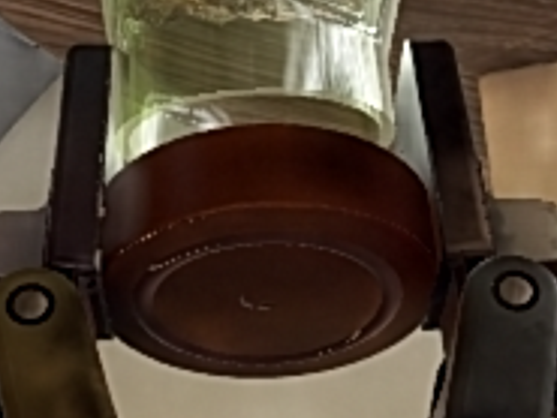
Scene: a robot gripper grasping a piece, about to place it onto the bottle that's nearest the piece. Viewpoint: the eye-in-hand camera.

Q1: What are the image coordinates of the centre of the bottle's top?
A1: (255, 143)
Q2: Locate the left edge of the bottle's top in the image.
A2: (114, 147)
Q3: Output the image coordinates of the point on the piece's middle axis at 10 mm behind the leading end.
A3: (267, 290)
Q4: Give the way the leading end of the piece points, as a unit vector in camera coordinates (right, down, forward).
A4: [-0.05, -0.65, 0.76]
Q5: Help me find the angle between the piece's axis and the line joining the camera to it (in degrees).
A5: 56 degrees
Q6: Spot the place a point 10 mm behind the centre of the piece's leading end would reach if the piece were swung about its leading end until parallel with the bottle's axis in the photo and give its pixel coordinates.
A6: (267, 299)
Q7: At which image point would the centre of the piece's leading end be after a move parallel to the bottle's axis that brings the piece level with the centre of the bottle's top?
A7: (259, 143)
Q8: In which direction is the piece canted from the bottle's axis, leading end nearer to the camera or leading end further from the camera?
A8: Further
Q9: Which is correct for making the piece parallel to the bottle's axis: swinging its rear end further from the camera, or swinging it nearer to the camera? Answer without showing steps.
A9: Further
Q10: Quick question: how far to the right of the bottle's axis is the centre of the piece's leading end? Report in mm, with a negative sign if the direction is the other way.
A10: 0.6
